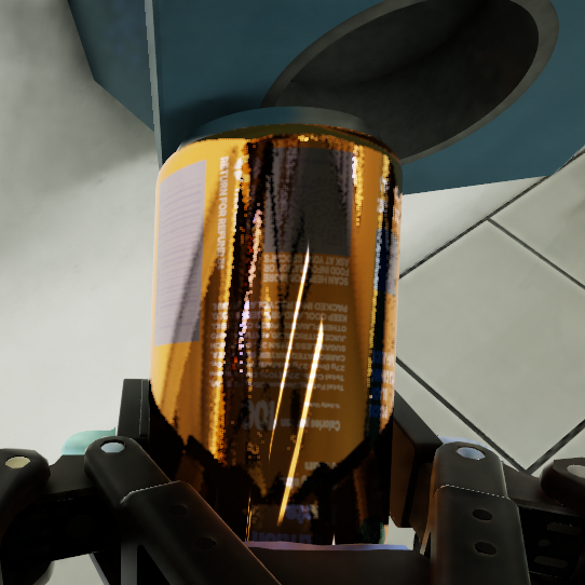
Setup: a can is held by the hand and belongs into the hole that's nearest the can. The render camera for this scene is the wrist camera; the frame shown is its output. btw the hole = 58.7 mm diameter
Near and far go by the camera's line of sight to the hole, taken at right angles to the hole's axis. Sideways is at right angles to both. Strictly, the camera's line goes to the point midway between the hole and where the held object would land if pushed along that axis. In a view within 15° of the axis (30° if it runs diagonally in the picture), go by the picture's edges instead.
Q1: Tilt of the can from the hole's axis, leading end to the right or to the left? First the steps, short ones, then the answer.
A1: Leading end at [275, 153]
50 mm back along its center line: [268, 357]
If it were straight, that would be at [307, 349]
The difference has a component of 43.3 px to the left
At about 4.31 px/mm, that's 43.3 / 4.31 = 10.0 mm
Its rear end leans asin(10.0 / 50) = 12° that way, so its leading end points to the right
Answer: right
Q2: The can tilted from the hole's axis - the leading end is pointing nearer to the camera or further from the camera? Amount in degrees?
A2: nearer, 7°
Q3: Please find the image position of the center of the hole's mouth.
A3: [394, 99]
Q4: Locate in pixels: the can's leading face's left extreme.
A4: [180, 164]
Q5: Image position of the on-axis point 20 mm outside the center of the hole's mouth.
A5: [410, 175]
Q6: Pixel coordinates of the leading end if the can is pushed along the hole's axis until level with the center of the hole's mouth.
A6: [271, 125]
